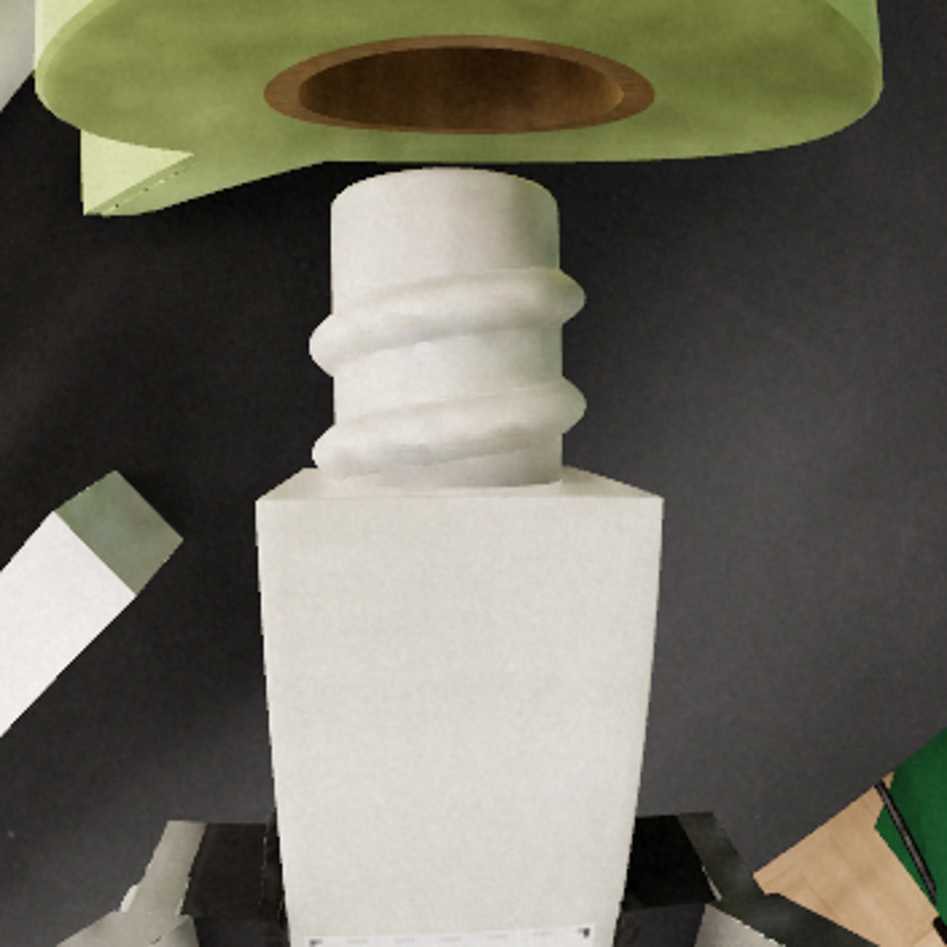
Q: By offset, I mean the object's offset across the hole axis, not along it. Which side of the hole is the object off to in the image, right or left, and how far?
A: Left, 2 mm
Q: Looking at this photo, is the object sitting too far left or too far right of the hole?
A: It's sitting too far left.
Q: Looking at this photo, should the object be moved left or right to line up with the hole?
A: It should be moved right.
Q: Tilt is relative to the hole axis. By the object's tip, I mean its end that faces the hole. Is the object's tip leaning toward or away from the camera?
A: It's leaning away from the camera.
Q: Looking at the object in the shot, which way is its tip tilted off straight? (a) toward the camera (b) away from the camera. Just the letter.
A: b
